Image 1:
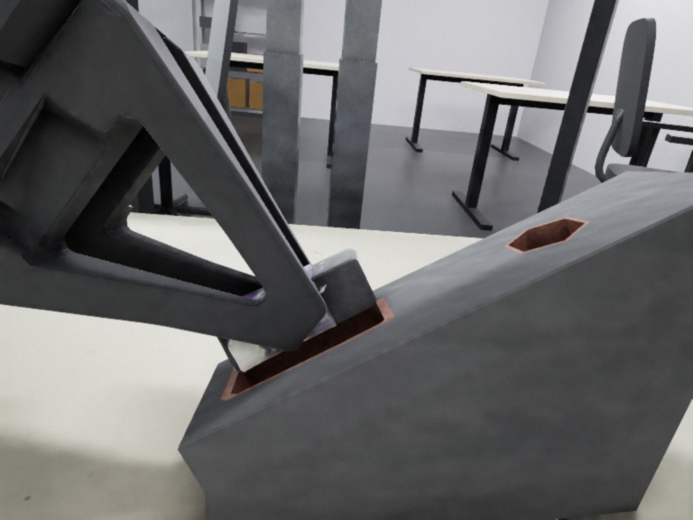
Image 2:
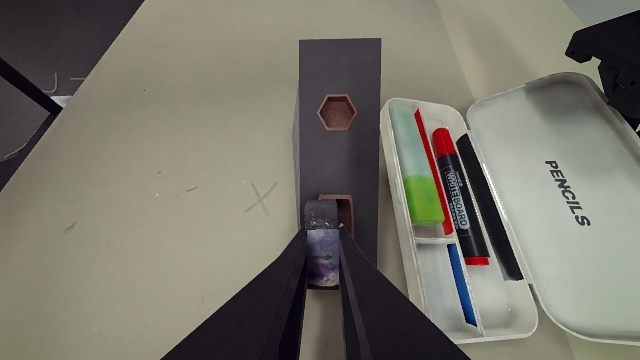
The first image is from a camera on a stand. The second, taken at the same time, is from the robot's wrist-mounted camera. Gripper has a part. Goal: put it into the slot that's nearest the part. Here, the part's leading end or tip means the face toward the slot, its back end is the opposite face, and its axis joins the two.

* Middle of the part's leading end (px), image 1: (307, 329)
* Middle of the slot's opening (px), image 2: (336, 236)
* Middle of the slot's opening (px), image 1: (307, 345)
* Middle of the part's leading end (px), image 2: (323, 236)
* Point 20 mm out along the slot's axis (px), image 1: (272, 277)
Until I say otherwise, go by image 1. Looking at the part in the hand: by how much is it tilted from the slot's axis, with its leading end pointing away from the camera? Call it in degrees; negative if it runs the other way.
0
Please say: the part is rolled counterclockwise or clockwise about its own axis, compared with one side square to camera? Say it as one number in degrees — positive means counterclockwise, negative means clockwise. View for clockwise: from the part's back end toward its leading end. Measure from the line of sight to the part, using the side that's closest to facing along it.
-8
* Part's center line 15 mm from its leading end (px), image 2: (323, 247)
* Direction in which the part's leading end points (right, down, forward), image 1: [0.42, 0.88, 0.21]
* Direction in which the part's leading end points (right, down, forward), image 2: [0.04, -0.07, 1.00]
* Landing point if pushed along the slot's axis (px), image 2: (323, 235)
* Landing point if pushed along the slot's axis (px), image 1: (310, 335)
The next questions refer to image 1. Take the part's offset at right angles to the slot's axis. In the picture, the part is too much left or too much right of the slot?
Too much right
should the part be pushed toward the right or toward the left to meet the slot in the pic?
toward the left
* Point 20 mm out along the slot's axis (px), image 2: (337, 251)
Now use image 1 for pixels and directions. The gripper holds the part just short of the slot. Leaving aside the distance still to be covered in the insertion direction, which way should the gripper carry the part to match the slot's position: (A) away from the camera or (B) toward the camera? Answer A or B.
B
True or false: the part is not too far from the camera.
False
